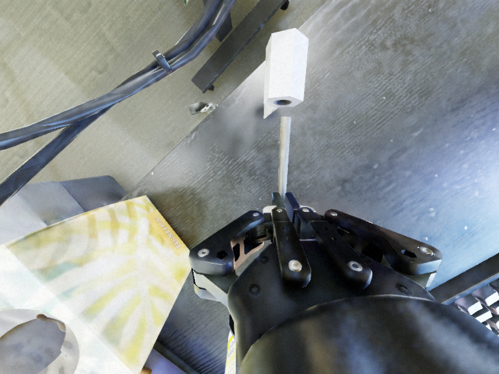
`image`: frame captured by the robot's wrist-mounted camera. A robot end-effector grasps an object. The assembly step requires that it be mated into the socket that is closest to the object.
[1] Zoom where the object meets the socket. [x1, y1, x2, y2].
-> [240, 80, 340, 180]
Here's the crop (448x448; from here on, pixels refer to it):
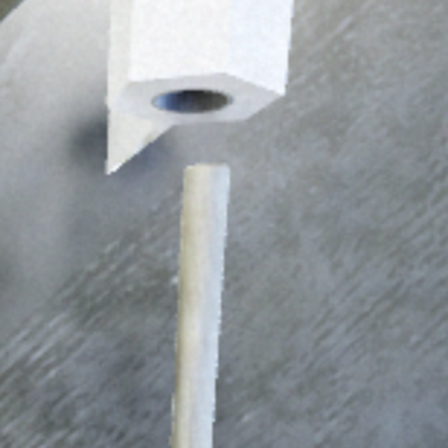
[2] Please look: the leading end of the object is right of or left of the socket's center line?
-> right
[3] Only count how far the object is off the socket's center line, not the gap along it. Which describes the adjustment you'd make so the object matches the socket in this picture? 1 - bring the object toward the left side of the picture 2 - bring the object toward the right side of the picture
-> 1
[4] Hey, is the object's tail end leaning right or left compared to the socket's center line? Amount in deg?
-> right, 0.9°
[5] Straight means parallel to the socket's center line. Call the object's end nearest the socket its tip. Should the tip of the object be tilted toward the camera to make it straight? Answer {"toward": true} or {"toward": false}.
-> {"toward": false}
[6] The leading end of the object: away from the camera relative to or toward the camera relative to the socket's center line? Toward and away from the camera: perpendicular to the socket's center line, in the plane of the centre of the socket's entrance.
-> away
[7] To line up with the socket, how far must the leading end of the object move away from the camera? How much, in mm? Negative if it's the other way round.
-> -4.6
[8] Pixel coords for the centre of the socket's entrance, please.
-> (191, 101)
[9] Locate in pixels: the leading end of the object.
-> (206, 165)
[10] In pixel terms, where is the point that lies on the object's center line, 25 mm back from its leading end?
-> (199, 298)
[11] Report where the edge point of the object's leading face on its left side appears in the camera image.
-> (184, 166)
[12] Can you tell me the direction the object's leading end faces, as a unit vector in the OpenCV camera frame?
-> [-0.01, -0.94, -0.35]
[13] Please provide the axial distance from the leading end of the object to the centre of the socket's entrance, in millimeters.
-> 10.2 mm
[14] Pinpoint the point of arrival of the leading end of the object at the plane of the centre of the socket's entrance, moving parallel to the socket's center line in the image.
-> (210, 108)
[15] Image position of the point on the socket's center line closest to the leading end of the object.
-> (188, 160)
